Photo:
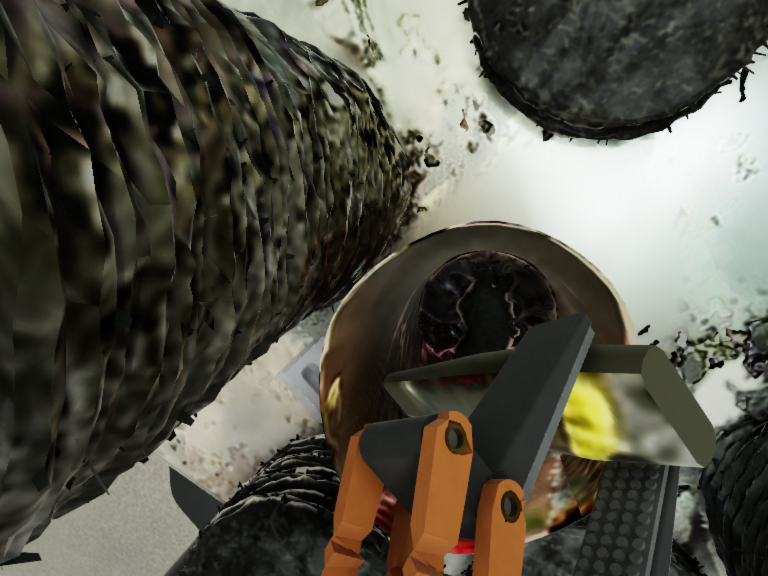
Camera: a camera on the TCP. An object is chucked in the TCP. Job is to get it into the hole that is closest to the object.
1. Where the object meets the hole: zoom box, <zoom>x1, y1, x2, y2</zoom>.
<zoom>240, 256, 560, 576</zoom>
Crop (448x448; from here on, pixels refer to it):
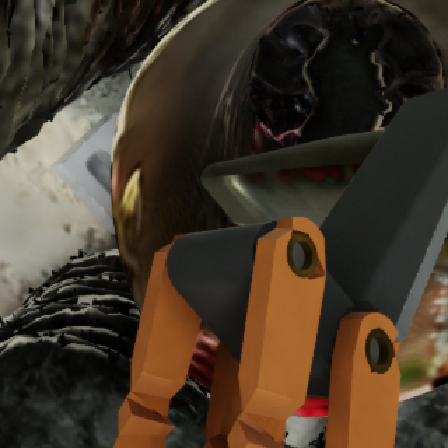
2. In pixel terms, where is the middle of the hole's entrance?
(112, 177)
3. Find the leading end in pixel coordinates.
(226, 194)
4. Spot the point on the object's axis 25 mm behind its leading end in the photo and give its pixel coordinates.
(262, 196)
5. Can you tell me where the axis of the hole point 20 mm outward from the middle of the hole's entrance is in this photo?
(122, 176)
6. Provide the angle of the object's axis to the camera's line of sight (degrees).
31
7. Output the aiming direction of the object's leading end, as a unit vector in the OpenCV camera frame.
[-0.49, 0.17, 0.85]
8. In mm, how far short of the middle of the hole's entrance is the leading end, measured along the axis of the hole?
Can't tell exactly from this far: roughly 113 to 153 mm. A closer look would settle it.
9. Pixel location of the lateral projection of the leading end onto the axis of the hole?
(209, 167)
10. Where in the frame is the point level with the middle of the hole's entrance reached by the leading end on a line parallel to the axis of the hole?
(123, 195)
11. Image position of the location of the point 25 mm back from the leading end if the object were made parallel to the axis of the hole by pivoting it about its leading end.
(256, 194)
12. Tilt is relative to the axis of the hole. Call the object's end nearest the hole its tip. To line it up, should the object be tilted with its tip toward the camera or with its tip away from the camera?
Tilt it 5° with its tip away from the camera.
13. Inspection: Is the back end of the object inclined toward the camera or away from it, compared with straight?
The back end is inclined 5° away from the camera.
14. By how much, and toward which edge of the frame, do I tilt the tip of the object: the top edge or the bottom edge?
2° toward the bottom edge
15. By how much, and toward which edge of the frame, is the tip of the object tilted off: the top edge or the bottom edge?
2° toward the top edge
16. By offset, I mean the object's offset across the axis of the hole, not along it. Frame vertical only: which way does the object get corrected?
Toward the top
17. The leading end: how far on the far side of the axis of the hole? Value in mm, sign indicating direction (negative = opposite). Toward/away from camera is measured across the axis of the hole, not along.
6.5
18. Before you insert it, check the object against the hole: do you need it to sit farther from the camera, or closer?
Closer
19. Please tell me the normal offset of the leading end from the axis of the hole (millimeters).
12.6
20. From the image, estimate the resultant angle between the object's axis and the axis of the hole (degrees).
5
